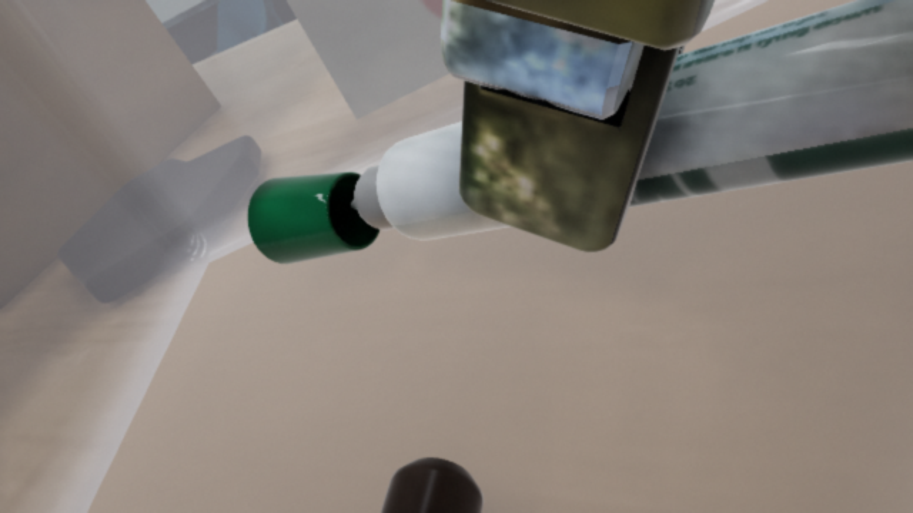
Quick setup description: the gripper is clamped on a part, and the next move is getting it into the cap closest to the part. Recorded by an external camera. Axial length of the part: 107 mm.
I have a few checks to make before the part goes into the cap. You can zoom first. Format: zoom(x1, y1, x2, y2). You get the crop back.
zoom(250, 110, 450, 310)
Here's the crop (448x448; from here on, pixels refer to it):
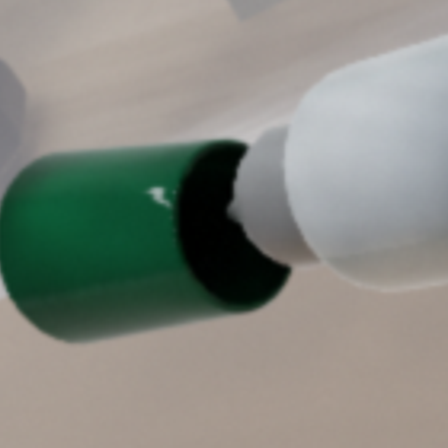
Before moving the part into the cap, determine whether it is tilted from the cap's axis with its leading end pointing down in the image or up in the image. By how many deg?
3 deg down
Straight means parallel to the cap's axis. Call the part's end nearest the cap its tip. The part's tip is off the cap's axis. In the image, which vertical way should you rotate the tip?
Up
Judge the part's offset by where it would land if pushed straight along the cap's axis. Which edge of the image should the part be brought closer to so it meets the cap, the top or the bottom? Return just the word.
bottom
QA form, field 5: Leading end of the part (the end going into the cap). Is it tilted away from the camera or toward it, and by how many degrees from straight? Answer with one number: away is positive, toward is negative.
3°
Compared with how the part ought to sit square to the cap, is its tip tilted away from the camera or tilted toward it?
Away from the camera
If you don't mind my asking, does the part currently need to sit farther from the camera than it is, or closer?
farther
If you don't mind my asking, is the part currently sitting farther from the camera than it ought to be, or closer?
closer
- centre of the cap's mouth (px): (238, 225)
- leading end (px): (231, 212)
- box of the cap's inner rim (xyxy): [177, 146, 294, 305]
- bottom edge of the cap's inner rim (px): (250, 305)
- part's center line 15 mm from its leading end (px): (358, 182)
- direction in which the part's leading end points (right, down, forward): [-0.75, 0.10, 0.65]
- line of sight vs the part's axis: 42 deg
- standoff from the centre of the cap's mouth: 1.3 mm
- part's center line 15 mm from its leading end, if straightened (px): (366, 192)
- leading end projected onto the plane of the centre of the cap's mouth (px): (220, 213)
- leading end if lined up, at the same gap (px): (249, 224)
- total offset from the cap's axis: 2.3 mm
